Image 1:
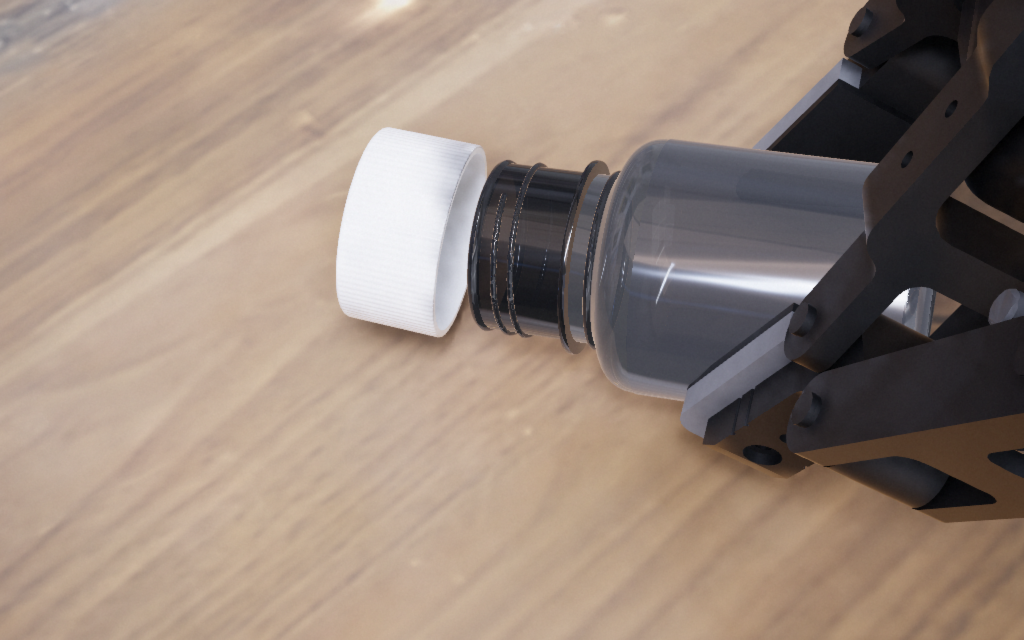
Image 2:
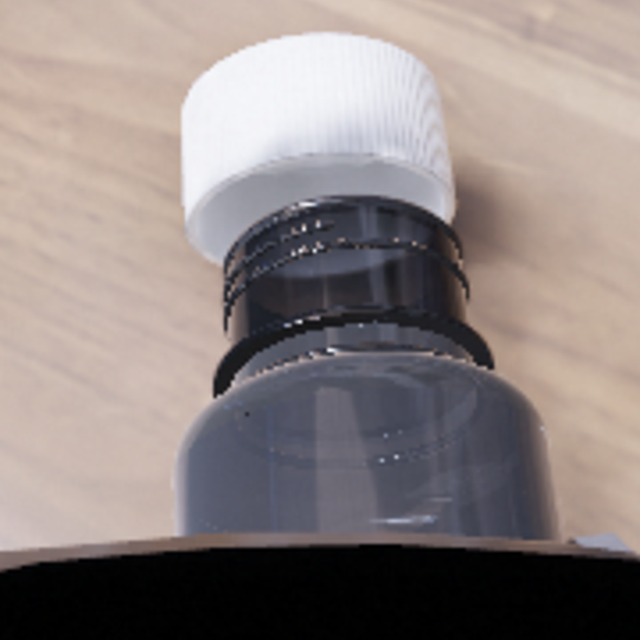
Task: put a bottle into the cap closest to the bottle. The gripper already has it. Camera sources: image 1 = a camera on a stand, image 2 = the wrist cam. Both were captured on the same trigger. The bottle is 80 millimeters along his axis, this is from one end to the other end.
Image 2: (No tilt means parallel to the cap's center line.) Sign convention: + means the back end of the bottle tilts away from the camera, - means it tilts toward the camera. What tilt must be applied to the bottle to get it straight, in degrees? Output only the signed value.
+8
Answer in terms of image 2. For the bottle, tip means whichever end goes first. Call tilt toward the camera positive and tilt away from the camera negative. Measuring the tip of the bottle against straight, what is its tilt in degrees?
-8°
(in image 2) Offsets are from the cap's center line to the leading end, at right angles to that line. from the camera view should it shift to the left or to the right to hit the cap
to the left
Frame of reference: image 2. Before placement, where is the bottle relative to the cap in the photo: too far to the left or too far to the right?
It's too far to the right.
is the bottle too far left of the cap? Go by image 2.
no
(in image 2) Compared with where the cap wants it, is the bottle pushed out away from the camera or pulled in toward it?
Pushed out
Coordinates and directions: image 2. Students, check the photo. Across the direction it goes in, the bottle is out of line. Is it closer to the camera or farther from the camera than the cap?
Farther
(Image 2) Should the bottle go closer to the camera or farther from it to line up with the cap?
Closer
